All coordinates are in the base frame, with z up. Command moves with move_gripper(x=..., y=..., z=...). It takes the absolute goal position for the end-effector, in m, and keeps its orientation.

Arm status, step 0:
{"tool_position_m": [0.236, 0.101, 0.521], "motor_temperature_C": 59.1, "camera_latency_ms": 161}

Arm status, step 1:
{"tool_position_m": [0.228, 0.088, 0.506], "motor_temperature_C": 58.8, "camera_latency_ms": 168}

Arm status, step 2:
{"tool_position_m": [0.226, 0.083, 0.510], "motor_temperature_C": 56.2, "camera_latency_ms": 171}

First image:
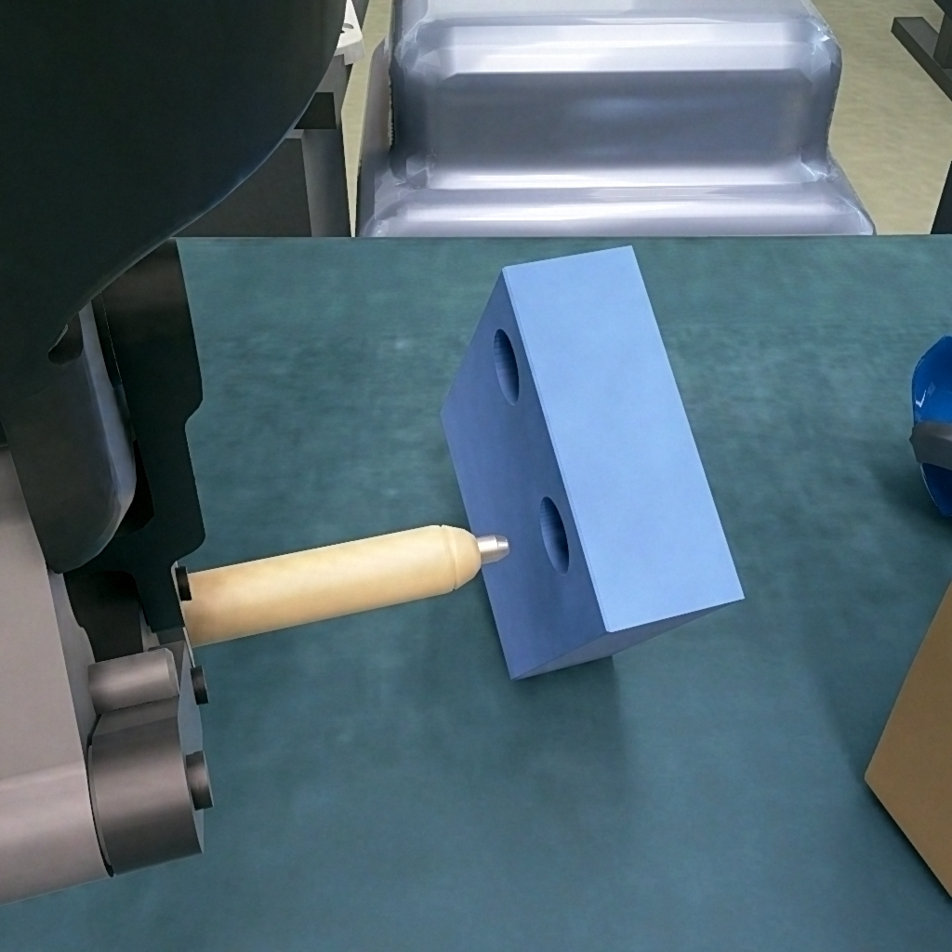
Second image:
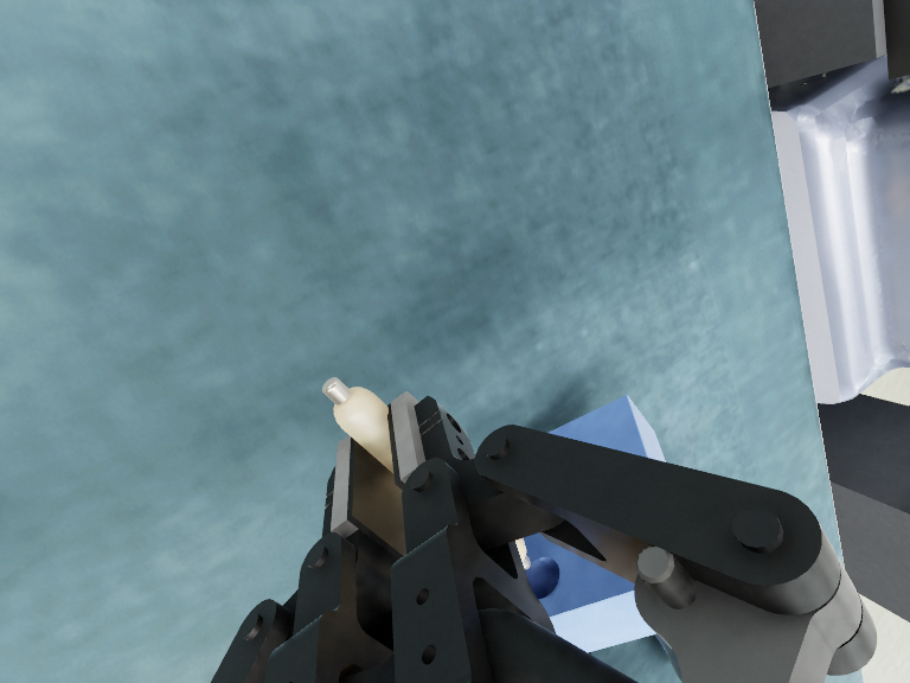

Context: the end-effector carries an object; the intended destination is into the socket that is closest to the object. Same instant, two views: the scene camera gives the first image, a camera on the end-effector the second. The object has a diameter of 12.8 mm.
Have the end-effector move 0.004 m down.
move_gripper(x=0.226, y=0.083, z=0.506)
